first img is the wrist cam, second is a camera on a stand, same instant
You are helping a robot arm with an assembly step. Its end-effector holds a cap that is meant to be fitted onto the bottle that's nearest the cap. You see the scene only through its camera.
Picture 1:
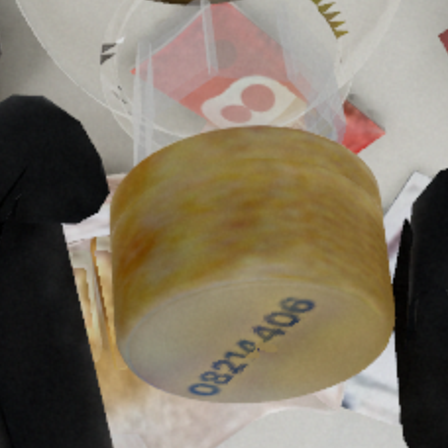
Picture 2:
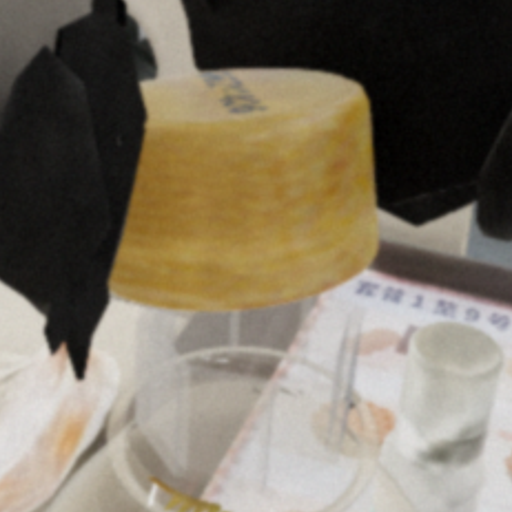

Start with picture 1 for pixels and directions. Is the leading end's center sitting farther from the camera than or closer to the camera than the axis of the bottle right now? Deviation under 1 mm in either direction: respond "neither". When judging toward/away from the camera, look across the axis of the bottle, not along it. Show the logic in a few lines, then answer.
Picture 1: leading end at (244, 209), bottle at (239, 152)
Picture 2: leading end at (237, 254), bottle at (253, 315)
Let g be the gap along the axis, d the offset away from picture 1's camera, and s the offset to the right in picture 1
s ≈ -0.2 mm
In picture 1 it looks 6.1 mm out along the axis: 0.63 g + 0.78 d = 6.1
In picture 2 it looks -2.1 mm across the axis (right is positive): -0.73 d - 0.68 s = -2.1
Solving: g = 5.9 mm, d = 3.1 mm
=> Farther
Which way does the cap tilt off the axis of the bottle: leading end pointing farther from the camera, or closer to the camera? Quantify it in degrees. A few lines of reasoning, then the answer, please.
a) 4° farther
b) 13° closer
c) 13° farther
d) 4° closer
Leading end at (244, 209)
10 mm back along its center line: (251, 288)
If it were straight, that would be at (252, 274)
The difference has a component of 15.7 px farther from the camera
At about 6.84 px/mm, that's 15.7 / 6.84 = 2.3 mm
Its back end leans asin(2.3 / 10) = 13° that way, so its leading end points closer to the camera
=> b
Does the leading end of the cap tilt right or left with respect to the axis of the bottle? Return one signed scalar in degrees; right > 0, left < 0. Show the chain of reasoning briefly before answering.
Leading end at (244, 209)
10 mm back along its center line: (251, 288)
If it were straight, that would be at (252, 274)
The difference has a component of 2.2 px left
At about 9.7 px/mm, that's 2.2 / 9.7 = 0.2 mm
Its back end leans asin(0.2 / 10) = 1° that way, so its leading end points right
=> +1
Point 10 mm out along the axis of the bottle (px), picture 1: (246, 213)
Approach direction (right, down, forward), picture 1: [-0.06, -0.74, 0.67]
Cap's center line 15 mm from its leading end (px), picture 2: (225, 114)
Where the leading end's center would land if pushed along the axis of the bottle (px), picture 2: (234, 302)
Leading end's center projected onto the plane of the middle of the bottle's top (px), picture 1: (240, 174)
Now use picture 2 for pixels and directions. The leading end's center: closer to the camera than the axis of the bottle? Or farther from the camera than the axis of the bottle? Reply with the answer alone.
Farther
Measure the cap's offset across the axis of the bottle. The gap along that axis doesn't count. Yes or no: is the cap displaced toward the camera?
No
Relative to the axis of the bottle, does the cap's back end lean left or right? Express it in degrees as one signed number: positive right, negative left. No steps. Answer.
-9
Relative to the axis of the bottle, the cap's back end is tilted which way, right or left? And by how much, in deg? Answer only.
Left, 9°
